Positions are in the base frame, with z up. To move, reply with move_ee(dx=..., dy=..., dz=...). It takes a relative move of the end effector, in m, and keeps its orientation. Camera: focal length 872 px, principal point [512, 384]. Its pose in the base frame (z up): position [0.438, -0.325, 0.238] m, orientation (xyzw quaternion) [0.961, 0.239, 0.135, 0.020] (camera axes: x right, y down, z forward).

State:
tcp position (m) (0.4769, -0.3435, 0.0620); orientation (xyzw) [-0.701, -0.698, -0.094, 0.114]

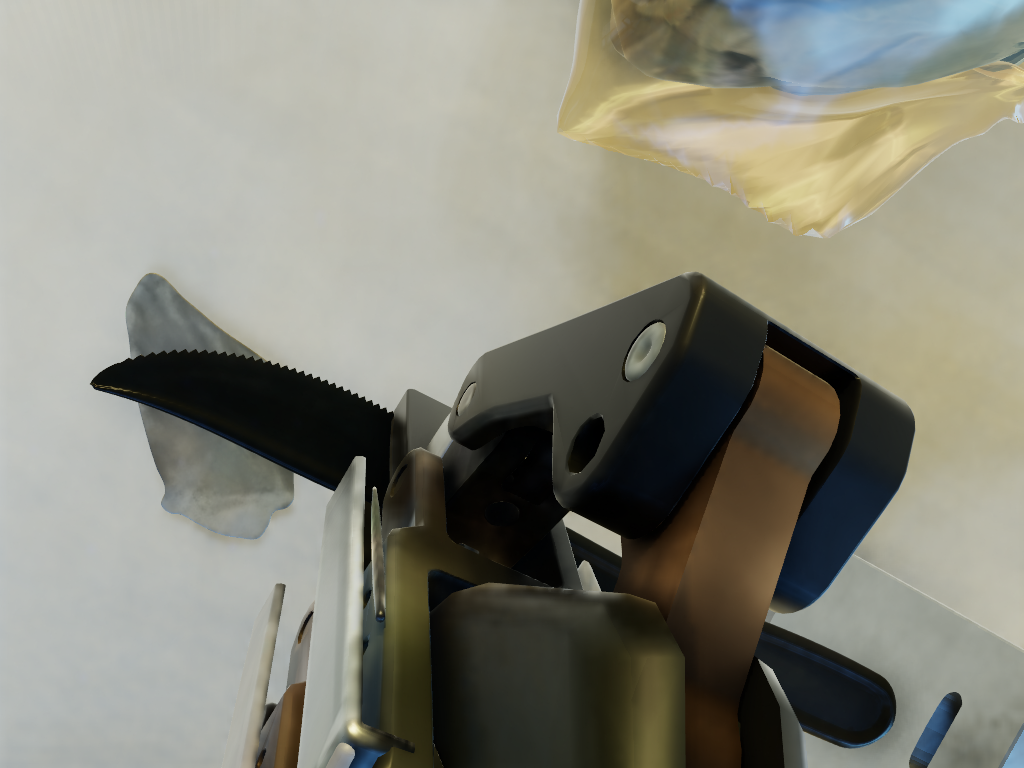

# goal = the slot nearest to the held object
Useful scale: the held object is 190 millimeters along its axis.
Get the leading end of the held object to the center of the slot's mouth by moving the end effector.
move_ee(dx=0.0083, dy=0.0033, dz=0.0045)
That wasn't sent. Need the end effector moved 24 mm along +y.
move_ee(dx=0.0000, dy=0.0240, dz=0.0000)
